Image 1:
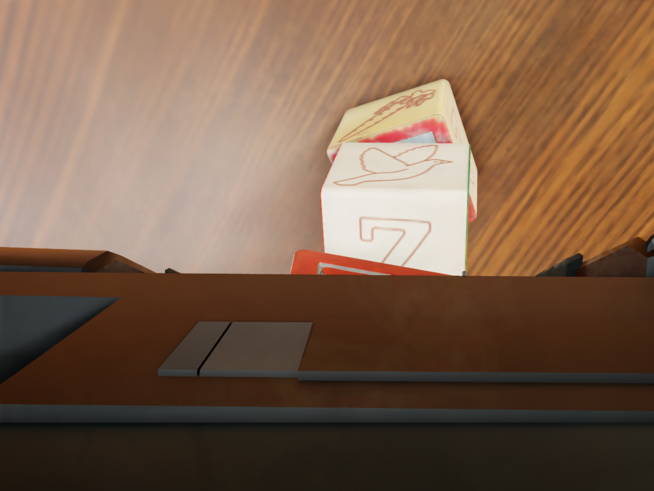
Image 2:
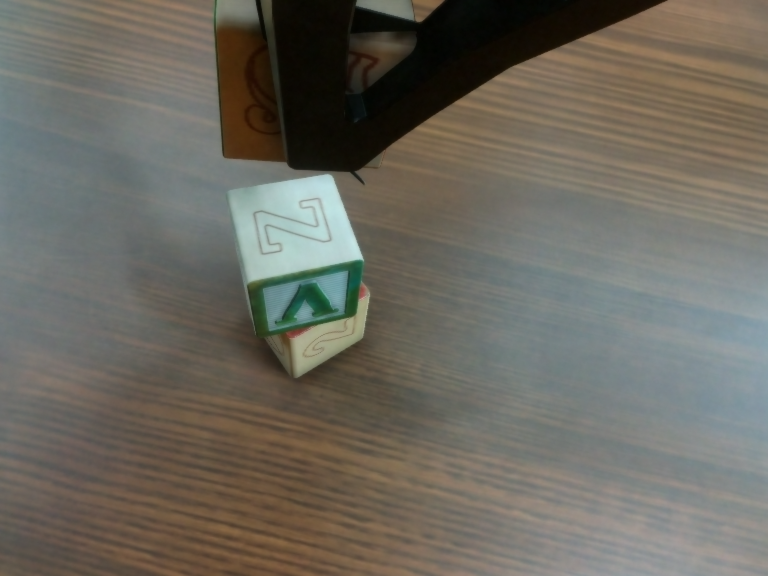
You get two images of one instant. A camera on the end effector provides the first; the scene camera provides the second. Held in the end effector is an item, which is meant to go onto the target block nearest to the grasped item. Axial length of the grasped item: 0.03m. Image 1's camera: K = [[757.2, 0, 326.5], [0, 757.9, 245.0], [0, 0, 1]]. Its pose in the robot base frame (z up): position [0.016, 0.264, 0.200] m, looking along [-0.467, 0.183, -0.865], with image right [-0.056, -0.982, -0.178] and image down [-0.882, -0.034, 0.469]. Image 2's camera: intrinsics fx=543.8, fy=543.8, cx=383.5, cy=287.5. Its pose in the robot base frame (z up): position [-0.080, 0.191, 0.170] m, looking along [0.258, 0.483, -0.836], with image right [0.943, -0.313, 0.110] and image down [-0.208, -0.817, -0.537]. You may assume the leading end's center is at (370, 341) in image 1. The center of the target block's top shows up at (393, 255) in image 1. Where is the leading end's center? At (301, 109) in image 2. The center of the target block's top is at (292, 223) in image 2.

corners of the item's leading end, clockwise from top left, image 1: (296, 246), (479, 278), (437, 426), (271, 398)
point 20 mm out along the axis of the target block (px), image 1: (382, 306)
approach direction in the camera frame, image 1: [0.18, -0.47, 0.86]
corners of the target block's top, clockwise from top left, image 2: (224, 189), (332, 172), (364, 259), (246, 283)
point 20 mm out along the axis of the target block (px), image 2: (290, 167)
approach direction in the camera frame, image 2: [-0.11, 0.54, 0.84]
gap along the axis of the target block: 35.7 mm
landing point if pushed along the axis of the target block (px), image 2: (304, 220)
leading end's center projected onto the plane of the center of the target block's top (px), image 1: (392, 242)
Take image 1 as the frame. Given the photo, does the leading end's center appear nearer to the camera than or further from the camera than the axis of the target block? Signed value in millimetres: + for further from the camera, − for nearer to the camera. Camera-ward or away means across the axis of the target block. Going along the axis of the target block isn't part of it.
-2.9
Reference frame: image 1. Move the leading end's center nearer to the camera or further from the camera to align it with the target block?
further
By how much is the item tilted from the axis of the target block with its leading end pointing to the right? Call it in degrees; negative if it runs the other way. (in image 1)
-6
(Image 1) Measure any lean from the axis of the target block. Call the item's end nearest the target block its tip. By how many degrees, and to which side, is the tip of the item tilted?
6° to the left
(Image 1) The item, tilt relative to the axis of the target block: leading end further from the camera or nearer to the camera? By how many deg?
further, 5°
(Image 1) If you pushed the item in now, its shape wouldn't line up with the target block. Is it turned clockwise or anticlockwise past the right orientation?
It's turned clockwise past it.
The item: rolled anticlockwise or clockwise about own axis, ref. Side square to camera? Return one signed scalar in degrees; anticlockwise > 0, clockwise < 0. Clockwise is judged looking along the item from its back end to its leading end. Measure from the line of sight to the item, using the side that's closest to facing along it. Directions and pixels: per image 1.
-10
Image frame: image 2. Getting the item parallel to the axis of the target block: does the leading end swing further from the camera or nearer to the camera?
nearer
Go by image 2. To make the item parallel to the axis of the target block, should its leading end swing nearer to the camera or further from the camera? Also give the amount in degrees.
nearer, 6°
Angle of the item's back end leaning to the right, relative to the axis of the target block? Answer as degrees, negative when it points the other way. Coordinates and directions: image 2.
5
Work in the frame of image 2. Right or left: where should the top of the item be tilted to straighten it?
left
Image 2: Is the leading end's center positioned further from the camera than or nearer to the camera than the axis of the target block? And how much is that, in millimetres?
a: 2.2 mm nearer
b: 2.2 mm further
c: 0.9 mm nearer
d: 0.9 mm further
d
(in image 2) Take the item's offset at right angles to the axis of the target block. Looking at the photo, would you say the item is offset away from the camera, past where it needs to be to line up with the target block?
Yes
